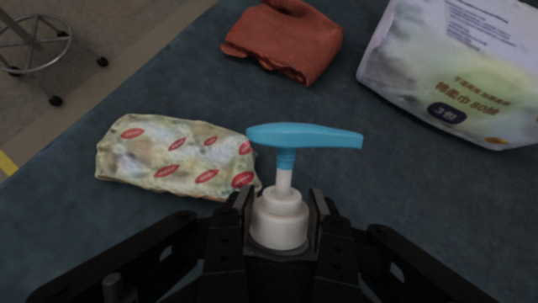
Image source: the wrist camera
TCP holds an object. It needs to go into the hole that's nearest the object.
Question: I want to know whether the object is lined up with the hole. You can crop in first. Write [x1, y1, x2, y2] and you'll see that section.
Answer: [190, 63, 430, 303]
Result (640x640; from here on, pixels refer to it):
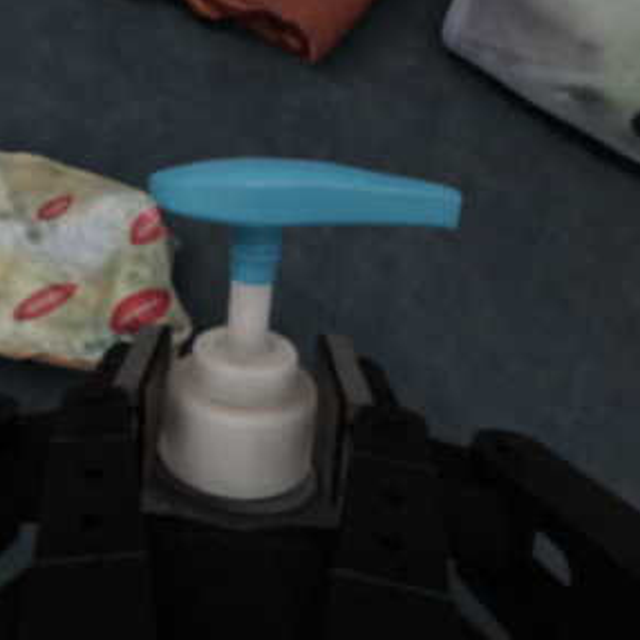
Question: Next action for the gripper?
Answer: Swing the object's tail end 7° to the right and 5° further from the camera, pivoting on its leading end. Move the object 1 mm to the left and 6 mm further from the camera. Then guide it straight in.
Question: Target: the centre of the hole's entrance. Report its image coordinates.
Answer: (229, 455)
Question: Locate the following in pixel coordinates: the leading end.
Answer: (235, 449)
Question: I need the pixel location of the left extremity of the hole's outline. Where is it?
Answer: (159, 436)
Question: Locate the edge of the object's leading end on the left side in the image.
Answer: (162, 437)
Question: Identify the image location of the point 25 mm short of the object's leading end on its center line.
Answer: (244, 353)
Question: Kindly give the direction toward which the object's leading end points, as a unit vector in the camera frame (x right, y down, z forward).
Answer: [-0.08, 0.96, 0.26]
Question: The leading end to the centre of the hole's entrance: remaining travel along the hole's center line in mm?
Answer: 5 mm
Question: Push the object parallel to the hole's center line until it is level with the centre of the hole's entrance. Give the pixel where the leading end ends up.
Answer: (230, 469)
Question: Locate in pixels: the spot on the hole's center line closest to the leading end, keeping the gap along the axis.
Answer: (233, 436)
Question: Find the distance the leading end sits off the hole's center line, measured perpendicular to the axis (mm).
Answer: 6
